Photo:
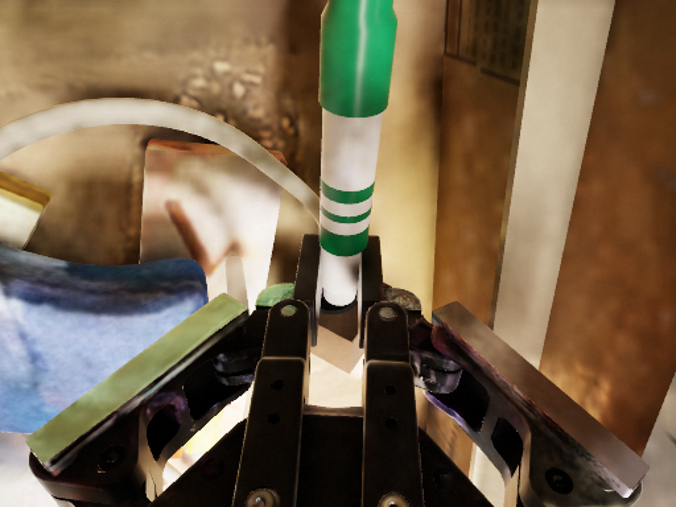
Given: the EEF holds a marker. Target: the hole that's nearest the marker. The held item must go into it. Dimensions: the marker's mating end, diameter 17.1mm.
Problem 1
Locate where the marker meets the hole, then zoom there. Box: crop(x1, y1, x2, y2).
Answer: crop(210, 150, 410, 350)
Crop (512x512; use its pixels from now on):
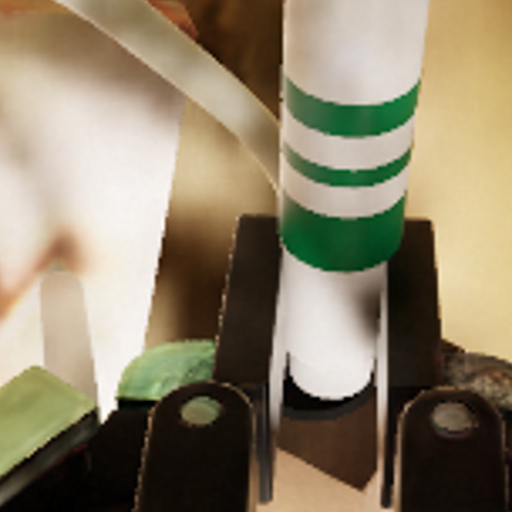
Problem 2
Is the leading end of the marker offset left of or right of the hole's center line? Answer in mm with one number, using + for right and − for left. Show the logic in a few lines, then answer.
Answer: Leading end at (330, 366), hole at (311, 364)
Gap along the axis ≈ 1.9 mm
Pushed straight in, it lands at (330, 373)
Its miss has a component of 18.7 px right
Scale that way ≈ 6.29 px/mm
Offset = 18.7 / 6.29 = 3.0 mm
Final answer: 3.0
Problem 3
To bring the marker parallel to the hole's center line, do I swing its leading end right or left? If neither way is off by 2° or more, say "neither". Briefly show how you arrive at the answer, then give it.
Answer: Leading end at (330, 366)
50 mm back along its center line: (349, 108)
If it were straight, that would be at (341, 110)
The difference has a component of 7.5 px right
At about 7.78 px/mm, that's 7.5 / 7.78 = 1.0 mm
Its tail end leans asin(1.0 / 50) = 1° that way, so its leading end points left
Final answer: neither
